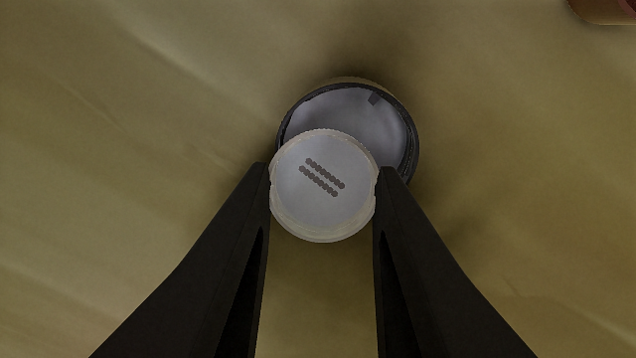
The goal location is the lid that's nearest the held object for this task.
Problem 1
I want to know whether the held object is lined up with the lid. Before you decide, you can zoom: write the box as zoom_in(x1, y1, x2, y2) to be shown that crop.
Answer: zoom_in(180, 0, 510, 330)
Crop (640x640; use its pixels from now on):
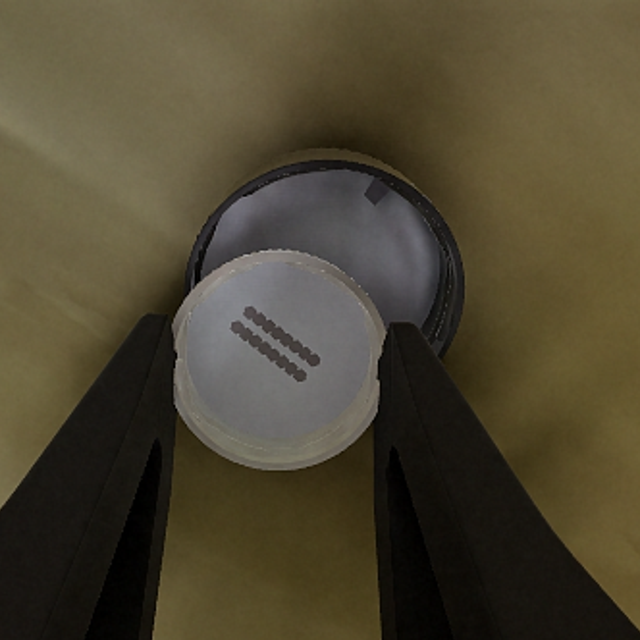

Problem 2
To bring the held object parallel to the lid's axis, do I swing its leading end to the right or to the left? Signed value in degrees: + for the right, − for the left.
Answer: 2

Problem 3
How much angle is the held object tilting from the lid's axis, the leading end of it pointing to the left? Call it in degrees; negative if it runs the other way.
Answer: 2

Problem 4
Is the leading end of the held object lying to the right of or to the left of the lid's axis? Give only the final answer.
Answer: Left

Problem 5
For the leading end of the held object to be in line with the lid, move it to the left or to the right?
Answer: Right

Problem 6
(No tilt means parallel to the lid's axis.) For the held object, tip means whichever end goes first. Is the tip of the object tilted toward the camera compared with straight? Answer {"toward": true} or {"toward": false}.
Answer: {"toward": false}

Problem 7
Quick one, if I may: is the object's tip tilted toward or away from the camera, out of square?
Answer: Away

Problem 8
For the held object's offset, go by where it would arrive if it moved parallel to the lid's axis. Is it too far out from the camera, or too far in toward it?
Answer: Too far out from the camera, 5.4 mm.

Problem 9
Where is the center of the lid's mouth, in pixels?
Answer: (322, 304)

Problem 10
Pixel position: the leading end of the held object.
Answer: (277, 348)

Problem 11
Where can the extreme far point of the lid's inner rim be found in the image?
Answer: (321, 416)

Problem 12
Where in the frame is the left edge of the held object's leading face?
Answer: (179, 350)

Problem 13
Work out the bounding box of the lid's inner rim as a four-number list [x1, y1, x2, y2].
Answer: [190, 167, 457, 416]

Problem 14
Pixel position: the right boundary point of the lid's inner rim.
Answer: (457, 302)

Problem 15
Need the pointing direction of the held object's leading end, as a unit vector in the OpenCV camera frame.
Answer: [0.02, -0.20, 0.98]

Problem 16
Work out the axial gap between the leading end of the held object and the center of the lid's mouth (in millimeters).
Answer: 4.5 mm

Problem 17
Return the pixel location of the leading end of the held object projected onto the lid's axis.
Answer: (323, 315)

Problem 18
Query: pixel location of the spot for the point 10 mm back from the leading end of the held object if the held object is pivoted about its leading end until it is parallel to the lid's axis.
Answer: (275, 381)

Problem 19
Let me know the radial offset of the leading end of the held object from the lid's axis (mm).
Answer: 8.8 mm
